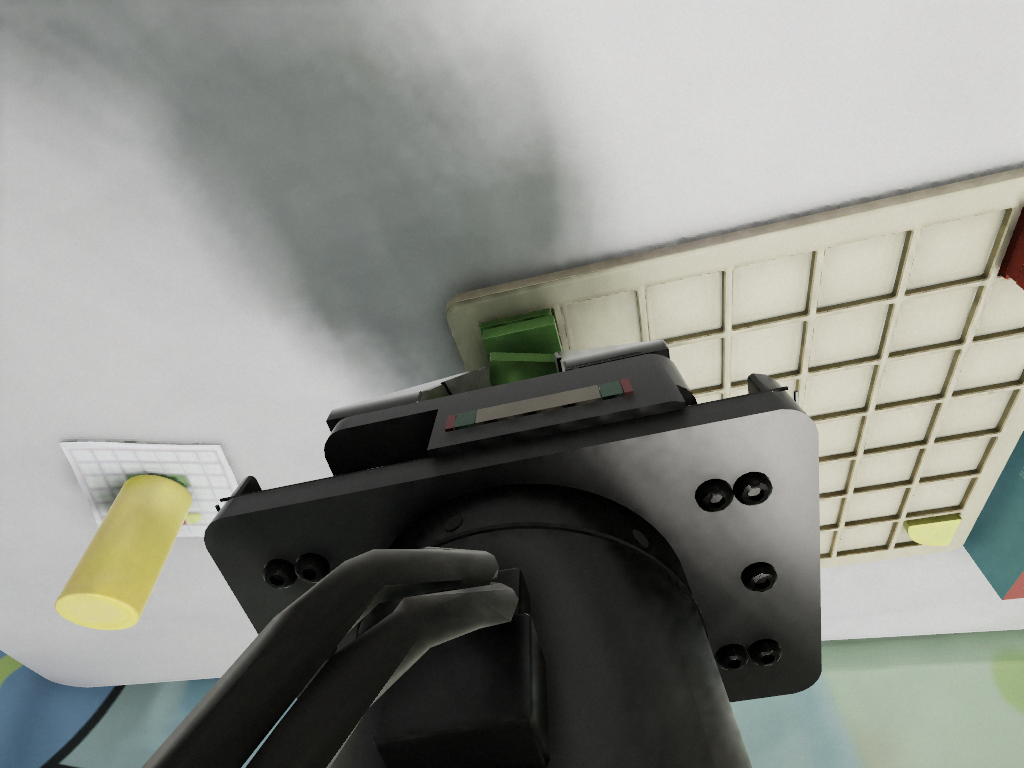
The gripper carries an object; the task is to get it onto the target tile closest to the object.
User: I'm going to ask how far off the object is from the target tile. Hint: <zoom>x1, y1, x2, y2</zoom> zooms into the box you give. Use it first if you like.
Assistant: <zoom>460, 290, 610, 440</zoom>
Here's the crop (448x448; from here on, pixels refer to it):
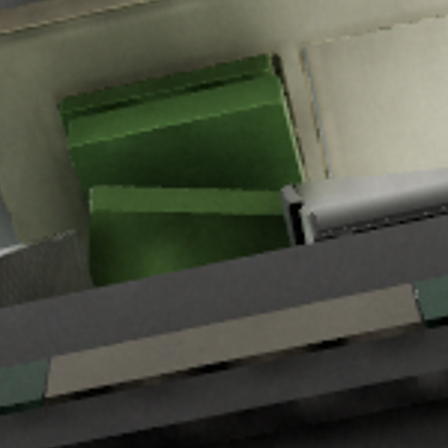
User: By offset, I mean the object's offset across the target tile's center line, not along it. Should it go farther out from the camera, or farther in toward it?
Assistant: Farther in toward the camera, 3.1 mm.
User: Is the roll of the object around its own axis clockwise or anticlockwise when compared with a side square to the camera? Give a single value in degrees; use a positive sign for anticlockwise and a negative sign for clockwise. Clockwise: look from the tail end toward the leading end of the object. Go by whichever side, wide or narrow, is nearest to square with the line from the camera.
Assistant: -5
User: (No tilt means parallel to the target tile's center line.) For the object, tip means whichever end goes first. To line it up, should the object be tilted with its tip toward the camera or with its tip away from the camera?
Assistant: Tilt it 9° with its tip toward the camera.
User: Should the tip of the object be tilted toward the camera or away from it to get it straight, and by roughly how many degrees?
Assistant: Toward the camera, 9°
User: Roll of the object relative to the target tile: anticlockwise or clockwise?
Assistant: clockwise
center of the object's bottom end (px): (198, 282)
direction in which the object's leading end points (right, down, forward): [-0.01, -0.54, 0.84]
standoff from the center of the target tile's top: 9.7 mm
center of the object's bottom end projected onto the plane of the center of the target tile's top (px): (195, 227)
